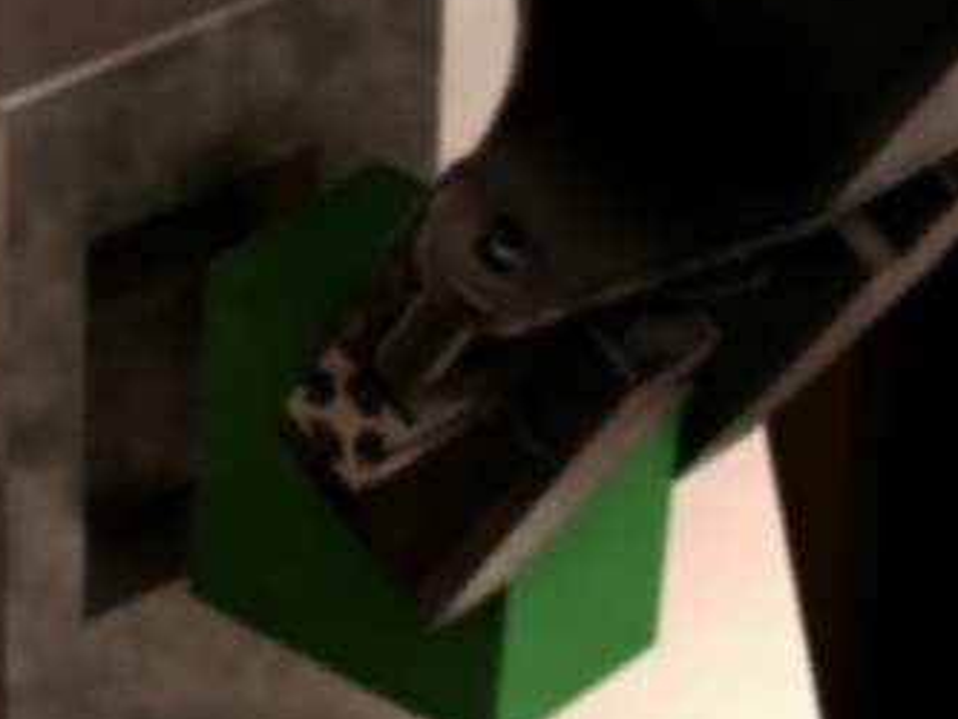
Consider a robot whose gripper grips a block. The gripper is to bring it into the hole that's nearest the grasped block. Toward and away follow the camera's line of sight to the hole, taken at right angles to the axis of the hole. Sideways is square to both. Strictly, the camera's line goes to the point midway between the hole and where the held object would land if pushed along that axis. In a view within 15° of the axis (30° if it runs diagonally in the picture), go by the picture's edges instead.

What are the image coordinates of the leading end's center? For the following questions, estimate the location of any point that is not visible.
[281, 377]
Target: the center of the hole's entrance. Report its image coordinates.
[200, 384]
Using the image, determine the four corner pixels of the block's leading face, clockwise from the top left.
[205, 260], [378, 156], [353, 488], [186, 597]
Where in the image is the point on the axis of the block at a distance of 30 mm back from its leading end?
[527, 502]
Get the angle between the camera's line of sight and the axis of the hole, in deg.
50°
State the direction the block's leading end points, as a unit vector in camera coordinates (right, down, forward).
[-0.76, -0.40, 0.51]
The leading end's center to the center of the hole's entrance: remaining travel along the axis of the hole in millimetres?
3.8 mm
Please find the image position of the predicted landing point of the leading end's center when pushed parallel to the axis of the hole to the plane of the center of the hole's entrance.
[255, 361]
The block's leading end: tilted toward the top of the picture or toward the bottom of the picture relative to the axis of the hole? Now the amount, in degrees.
Down, 4°
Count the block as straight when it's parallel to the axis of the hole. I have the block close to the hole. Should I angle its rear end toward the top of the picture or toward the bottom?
Bottom
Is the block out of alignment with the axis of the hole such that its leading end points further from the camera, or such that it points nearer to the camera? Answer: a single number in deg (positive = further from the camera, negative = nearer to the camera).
-9
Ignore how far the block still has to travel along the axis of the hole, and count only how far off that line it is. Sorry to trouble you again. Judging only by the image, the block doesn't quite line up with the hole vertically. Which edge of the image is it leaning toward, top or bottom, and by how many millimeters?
Top, 4.6 mm
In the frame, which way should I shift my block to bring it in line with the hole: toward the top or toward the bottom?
bottom
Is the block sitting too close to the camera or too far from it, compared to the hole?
Too far
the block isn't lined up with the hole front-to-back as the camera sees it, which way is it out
back, away from the camera
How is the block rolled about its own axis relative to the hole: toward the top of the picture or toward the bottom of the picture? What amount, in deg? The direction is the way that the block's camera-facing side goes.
0°
